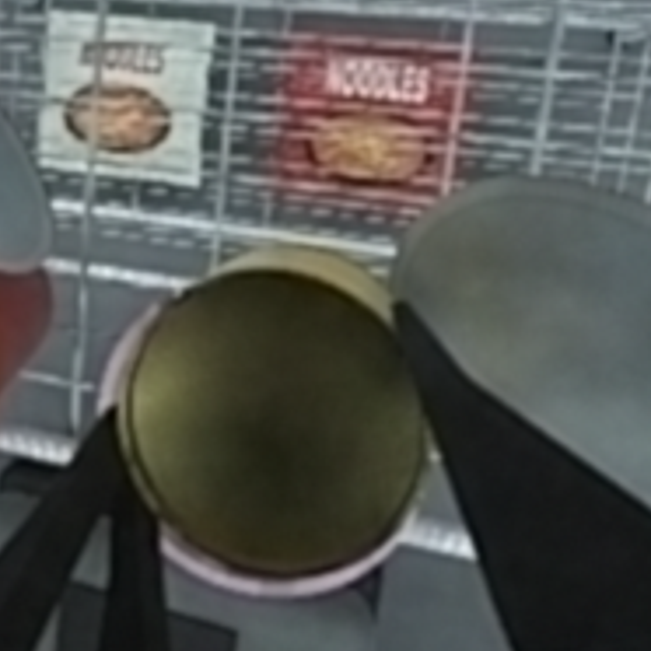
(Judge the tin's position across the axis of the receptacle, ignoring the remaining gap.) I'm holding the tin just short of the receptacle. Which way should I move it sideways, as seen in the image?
Left.
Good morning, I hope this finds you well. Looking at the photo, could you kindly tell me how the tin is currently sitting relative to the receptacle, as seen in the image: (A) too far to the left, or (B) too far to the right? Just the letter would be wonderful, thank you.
B
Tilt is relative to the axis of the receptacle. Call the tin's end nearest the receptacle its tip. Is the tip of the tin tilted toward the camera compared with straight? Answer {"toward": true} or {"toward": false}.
{"toward": false}
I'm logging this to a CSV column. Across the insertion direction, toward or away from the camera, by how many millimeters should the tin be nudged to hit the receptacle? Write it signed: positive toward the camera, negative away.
-30.9
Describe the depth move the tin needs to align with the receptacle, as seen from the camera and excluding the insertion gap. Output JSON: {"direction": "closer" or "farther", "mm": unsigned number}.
{"direction": "farther", "mm": 30.9}
